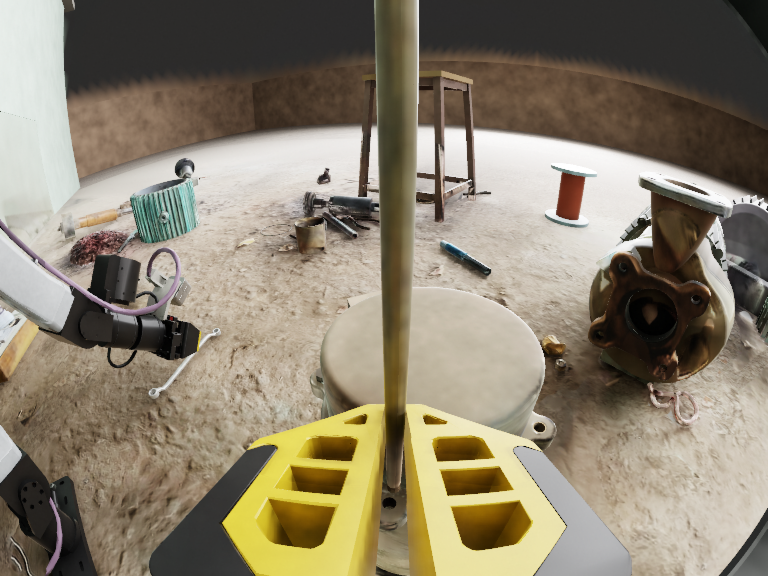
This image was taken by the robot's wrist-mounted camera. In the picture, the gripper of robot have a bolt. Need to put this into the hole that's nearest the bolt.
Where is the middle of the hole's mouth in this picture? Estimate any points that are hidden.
(389, 503)

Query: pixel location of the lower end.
(393, 487)

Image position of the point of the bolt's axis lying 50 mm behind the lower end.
(394, 434)

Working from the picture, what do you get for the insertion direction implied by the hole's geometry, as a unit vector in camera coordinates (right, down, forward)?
[0.02, 0.87, 0.50]

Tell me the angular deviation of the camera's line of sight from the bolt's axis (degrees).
18°

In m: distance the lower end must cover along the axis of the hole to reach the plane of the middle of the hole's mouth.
0.0082 m

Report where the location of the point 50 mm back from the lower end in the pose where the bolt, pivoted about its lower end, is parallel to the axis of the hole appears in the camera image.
(394, 414)

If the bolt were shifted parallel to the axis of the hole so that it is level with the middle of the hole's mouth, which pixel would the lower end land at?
(393, 496)

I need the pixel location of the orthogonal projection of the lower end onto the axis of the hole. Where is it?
(389, 495)

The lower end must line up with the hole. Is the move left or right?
Left

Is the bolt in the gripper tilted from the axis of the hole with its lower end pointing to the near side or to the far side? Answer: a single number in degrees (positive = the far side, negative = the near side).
8

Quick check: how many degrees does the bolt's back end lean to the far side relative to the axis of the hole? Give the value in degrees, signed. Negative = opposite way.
-8

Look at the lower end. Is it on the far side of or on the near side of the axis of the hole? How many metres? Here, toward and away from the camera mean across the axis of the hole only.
Far side, 0.0036 m
